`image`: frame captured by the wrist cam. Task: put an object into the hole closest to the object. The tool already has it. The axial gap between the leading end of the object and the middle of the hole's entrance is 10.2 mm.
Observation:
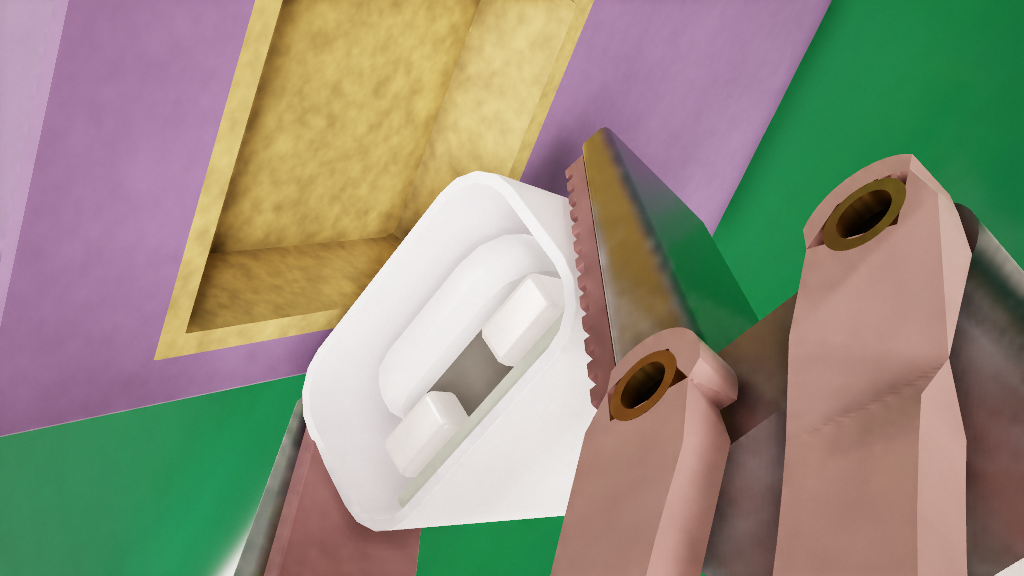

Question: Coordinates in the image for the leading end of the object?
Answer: (491, 295)
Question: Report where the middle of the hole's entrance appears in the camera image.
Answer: (397, 152)
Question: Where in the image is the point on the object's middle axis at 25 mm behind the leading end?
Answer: (583, 430)
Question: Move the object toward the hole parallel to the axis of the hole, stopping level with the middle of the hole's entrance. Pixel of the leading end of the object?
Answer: (444, 258)
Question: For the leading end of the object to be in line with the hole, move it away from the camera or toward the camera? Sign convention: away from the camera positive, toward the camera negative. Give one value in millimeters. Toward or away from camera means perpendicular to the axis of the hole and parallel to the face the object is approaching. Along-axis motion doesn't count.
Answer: -24
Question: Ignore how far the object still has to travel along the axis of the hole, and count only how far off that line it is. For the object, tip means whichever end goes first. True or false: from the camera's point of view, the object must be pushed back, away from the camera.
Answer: False
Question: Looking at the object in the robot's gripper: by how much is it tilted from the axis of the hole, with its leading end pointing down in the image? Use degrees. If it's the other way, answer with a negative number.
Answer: -15
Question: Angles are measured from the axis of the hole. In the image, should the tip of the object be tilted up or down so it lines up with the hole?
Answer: down
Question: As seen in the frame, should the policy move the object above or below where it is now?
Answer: Above
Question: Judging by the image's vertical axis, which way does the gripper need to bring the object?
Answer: Up
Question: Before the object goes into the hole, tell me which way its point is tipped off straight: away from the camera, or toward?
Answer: Away
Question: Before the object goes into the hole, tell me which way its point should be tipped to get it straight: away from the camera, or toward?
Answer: Toward
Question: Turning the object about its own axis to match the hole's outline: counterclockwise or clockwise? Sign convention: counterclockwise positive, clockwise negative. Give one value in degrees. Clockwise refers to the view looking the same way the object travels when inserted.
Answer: 9
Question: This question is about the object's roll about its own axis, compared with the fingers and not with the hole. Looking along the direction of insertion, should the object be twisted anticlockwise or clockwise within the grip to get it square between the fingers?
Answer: clockwise
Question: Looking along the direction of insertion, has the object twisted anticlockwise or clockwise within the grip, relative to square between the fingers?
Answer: anticlockwise
